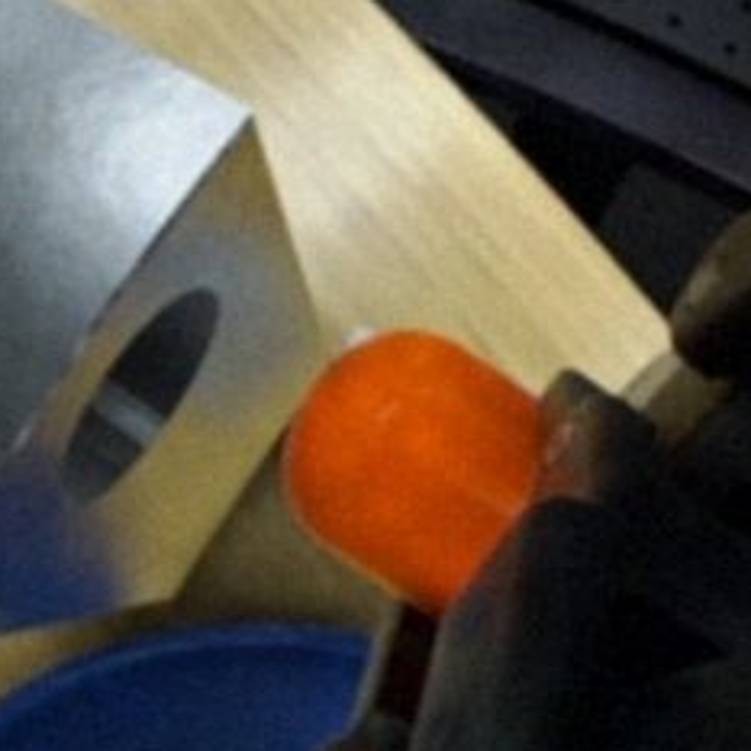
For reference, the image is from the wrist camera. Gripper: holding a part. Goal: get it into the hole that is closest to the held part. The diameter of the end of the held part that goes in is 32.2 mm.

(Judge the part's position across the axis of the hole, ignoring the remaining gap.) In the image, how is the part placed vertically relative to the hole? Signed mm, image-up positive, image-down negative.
+13.8 mm
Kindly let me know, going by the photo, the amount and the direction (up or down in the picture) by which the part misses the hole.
Up, 13.8 mm
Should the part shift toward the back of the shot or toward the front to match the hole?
Toward the back
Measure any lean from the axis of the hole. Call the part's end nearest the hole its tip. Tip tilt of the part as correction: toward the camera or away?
As correction, the tip should be tilted 2° away from the camera.
